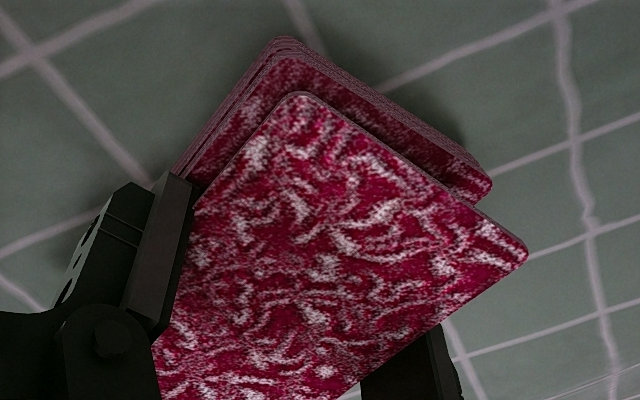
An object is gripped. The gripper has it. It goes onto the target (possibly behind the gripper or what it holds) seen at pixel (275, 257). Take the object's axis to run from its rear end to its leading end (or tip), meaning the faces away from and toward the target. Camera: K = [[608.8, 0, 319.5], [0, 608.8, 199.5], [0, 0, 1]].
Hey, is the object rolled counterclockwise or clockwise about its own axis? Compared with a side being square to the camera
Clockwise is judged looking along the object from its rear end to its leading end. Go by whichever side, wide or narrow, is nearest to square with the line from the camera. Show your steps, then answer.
Across its leading end, its midline runs from [160, 243] to [384, 356]
Square to the camera, that would run from [143, 302] to [417, 307]
So it's rolled about 35° clockwise
=> clockwise

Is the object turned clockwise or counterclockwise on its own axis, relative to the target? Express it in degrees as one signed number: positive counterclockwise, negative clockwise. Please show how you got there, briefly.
Across its leading end, its midline runs from [160, 243] to [384, 356]
Matched to the target, that would run from [159, 243] to [384, 355]
So it's rolled about 0°
=> 0

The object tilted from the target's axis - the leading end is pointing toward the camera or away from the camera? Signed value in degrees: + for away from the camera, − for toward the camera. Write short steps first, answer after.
If it were straight, the object would be seen about 52° from end-on
It's seen about 47° from end-on
Its rear end leans 52 - 47 = 5° toward the camera, so its leading end points away from the camera
=> 5
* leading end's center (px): [281, 304]
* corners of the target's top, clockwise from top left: [285, 45], [500, 181], [269, 384], [66, 328]
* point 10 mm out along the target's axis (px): [279, 291]
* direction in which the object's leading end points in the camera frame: [-0.03, -0.61, 0.79]
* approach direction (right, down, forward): [-0.15, -0.67, 0.73]
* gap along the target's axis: 13.4 mm
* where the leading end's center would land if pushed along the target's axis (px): [275, 258]
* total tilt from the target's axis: 9 degrees
